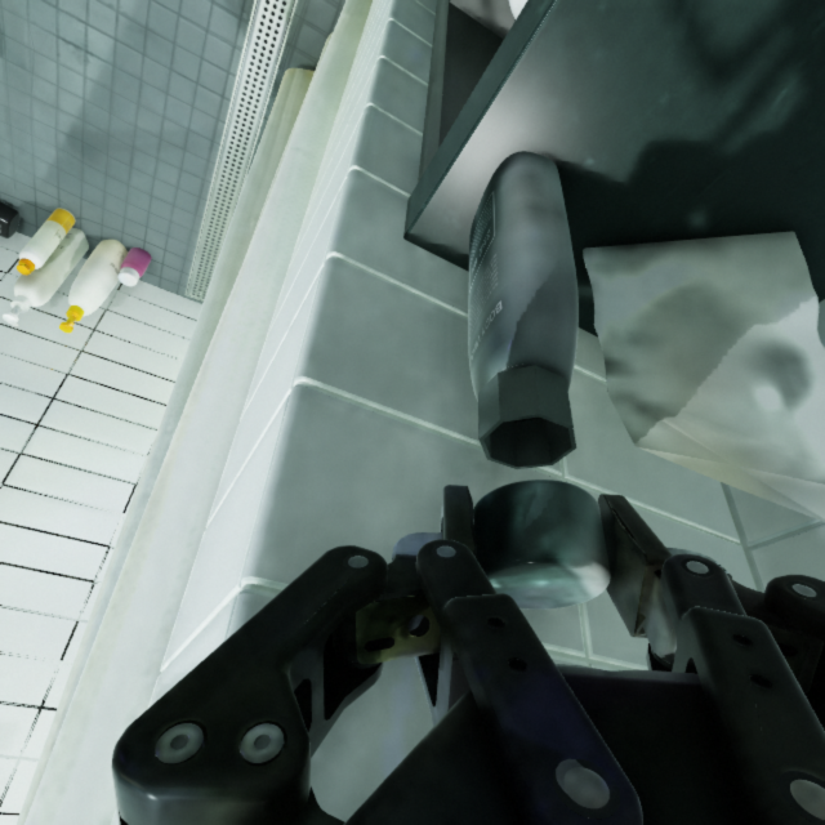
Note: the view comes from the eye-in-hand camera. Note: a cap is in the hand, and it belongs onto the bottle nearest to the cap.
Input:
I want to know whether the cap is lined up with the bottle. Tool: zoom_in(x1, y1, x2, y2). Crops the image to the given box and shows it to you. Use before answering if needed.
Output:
zoom_in(420, 330, 700, 610)
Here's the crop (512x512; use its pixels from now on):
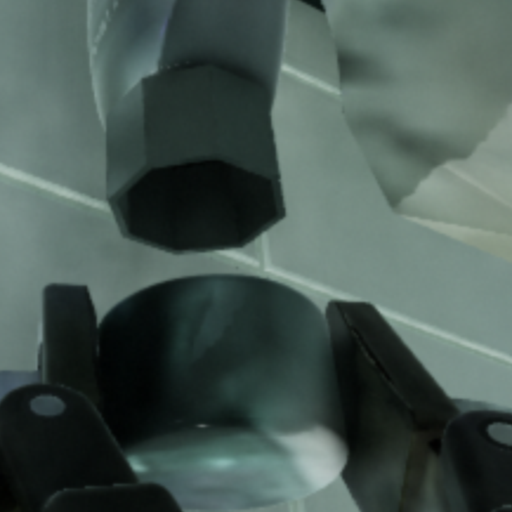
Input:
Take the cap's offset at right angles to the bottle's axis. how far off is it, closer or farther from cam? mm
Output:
closer, 2.5 mm
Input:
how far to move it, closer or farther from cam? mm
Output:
farther, 2.5 mm
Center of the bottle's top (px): (198, 208)
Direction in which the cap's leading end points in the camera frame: [0.05, -0.79, 0.61]
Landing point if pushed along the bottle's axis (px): (197, 200)
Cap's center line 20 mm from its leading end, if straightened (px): (218, 450)
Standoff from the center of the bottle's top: 24.5 mm
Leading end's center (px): (208, 327)
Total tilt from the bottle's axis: 1°
